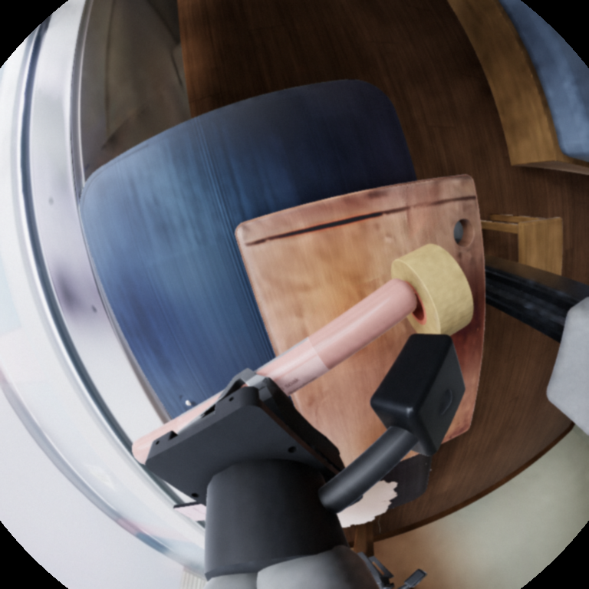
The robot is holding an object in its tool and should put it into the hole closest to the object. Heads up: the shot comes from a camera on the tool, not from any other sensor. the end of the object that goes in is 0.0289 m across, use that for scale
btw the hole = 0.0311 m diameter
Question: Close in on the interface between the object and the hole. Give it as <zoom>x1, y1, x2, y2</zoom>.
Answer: <zoom>240, 180, 460, 400</zoom>
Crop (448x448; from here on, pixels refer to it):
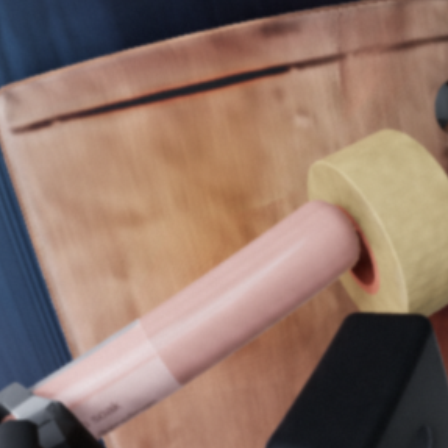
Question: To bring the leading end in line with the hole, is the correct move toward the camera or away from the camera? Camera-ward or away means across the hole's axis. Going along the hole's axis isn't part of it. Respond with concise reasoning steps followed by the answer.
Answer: Leading end at x=346, y=222, hole at x=353, y=250
Gap along the axis ≈ 2.2 mm
Pushed straight in, it lands at x=351, y=220
Its miss has a component of 11.4 px toward the camera
Scale that way ≈ 0.86 px/mm
Offset = 11.4 / 0.86 = 13.3 mm
=> away
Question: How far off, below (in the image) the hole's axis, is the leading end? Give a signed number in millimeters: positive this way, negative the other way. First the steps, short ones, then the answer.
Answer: Leading end at x=346, y=222, hole at x=353, y=250
Gap along the axis ≈ 2.2 mm
Pushed straight in, it lands at x=351, y=220
Its miss has a component of 27.5 px up in the image
Scale that way ≈ 2.64 px/mm
Offset = 27.5 / 2.64 = 10.4 mm
=> -10.4
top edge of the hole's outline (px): x=335, y=214
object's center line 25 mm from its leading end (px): x=293, y=261
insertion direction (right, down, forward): [0.90, -0.43, -0.07]
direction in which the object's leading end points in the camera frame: [0.82, -0.56, -0.06]
